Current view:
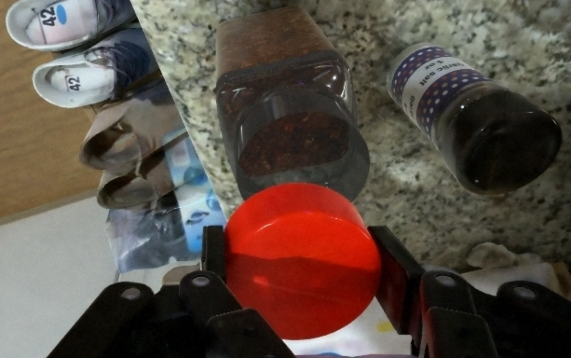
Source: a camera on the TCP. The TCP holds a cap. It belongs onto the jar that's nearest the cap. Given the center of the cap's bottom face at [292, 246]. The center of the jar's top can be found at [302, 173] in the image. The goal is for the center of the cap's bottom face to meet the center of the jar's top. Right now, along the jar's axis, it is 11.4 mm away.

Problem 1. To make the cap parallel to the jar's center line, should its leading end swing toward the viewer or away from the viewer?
toward
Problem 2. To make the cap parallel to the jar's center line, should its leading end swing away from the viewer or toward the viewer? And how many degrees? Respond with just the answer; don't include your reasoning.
toward, 6°
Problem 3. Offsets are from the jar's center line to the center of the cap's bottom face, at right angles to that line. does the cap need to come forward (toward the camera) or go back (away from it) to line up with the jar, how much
forward, 24 mm
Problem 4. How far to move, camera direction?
24 mm toward the camera.
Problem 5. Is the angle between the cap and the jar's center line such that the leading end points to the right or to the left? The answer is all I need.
left
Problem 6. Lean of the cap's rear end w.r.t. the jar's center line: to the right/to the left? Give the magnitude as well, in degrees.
right, 2°
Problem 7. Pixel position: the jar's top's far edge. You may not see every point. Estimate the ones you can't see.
[314, 223]
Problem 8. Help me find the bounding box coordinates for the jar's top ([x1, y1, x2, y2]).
[236, 111, 369, 225]
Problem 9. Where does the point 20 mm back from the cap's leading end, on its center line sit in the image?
[301, 279]
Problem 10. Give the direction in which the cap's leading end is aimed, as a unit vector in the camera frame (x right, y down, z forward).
[-0.02, -0.44, 0.90]
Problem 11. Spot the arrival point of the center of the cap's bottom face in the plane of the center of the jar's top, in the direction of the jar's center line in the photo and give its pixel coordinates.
[288, 227]
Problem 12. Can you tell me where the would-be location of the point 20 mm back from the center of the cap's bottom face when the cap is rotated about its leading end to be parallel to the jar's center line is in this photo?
[300, 284]
